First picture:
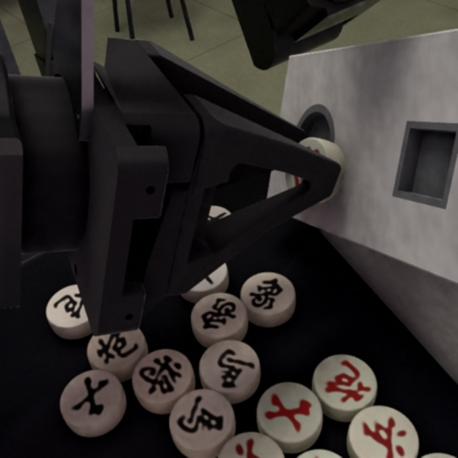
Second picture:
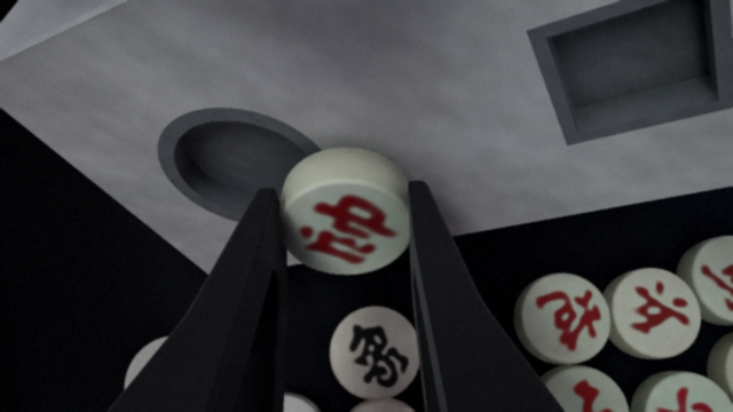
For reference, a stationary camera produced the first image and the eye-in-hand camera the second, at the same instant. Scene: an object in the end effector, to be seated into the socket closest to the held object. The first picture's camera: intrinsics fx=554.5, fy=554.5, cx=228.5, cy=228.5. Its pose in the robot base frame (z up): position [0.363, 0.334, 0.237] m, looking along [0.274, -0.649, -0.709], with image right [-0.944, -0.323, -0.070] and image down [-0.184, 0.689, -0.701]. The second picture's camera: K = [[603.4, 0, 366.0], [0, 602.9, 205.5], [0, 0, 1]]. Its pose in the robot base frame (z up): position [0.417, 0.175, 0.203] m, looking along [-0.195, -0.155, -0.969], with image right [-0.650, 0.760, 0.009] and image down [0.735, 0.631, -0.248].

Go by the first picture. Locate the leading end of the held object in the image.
[323, 172]
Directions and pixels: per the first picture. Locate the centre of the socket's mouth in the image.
[311, 146]
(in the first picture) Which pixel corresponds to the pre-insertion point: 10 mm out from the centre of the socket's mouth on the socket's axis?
[292, 143]
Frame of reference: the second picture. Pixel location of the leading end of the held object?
[346, 196]
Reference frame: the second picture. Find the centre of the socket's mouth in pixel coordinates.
[247, 174]
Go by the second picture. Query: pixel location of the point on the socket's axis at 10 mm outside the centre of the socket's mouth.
[235, 211]
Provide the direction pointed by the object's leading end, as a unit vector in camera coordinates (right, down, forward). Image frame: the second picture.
[-0.01, -0.68, 0.73]
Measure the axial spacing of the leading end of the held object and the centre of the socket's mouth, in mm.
2.9
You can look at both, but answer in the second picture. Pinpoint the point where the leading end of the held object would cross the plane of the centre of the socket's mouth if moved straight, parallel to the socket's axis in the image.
[348, 185]
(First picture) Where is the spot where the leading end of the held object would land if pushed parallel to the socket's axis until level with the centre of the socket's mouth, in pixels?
[329, 173]
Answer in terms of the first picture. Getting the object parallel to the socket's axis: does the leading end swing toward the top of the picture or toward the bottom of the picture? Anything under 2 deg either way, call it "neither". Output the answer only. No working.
Up
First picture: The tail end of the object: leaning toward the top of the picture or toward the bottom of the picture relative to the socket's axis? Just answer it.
Up
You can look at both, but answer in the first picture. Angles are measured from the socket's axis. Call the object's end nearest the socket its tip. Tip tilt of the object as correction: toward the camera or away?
As correction, the tip should be tilted 11° toward the camera.
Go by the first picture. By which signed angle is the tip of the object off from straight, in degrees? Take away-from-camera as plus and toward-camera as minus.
+11°
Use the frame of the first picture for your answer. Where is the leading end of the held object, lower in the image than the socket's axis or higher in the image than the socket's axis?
Lower
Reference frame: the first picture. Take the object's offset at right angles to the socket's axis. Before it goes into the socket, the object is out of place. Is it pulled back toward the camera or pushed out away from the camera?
Pulled back
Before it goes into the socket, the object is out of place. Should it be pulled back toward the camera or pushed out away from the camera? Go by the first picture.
Pushed out
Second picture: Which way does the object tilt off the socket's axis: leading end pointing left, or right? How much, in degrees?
5 deg left
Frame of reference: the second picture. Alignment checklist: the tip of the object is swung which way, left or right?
left
